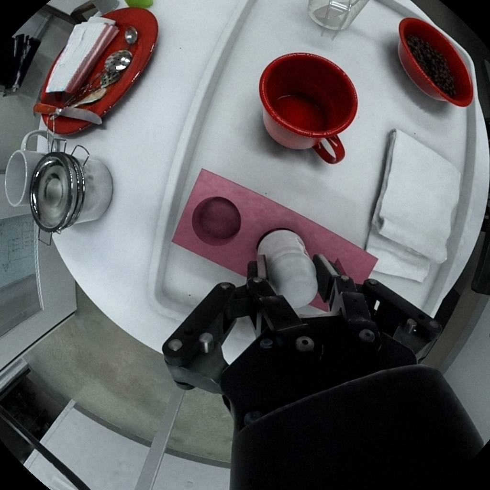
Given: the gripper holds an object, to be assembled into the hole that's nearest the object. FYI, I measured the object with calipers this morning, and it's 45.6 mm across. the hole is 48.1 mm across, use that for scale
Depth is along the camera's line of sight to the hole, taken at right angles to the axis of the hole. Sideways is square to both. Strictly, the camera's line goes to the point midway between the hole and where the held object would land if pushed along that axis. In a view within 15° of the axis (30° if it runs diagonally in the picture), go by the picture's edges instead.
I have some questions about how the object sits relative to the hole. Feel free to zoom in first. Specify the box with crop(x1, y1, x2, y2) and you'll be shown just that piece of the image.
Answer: crop(240, 200, 340, 300)
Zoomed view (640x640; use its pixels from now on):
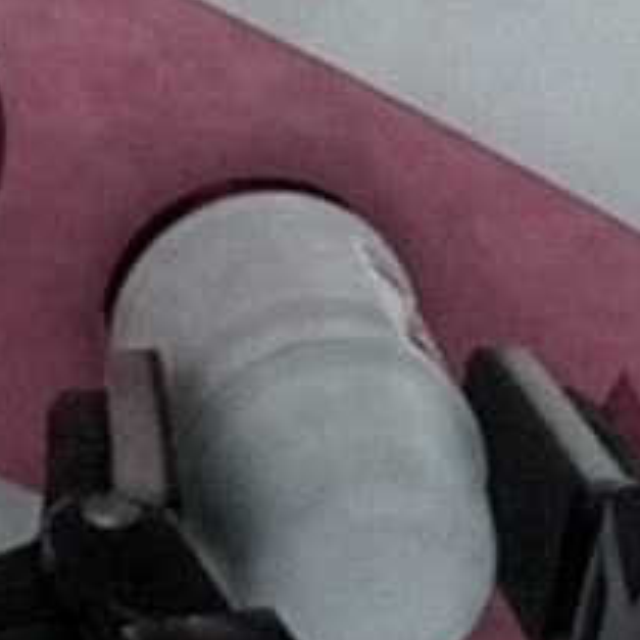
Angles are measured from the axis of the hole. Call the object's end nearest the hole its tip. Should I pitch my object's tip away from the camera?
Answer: Yes.
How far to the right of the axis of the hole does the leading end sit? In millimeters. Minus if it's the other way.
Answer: +0.6
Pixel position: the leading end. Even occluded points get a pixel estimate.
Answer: (264, 339)
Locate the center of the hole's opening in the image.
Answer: (256, 333)
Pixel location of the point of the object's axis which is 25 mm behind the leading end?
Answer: (293, 408)
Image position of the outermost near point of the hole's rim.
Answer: (192, 191)
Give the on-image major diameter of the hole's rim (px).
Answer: 314 px
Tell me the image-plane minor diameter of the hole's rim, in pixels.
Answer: 300 px
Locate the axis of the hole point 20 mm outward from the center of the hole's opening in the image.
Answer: (273, 370)
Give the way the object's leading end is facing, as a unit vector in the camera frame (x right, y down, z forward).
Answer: [0.01, -0.33, 0.94]
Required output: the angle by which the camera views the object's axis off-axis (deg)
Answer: 23 degrees
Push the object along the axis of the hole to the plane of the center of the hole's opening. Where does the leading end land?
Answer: (259, 328)
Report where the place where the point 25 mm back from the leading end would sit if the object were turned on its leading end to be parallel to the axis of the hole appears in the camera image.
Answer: (286, 389)
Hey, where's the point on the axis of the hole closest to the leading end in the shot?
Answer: (261, 343)
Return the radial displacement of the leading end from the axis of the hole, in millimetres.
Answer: 0.8 mm
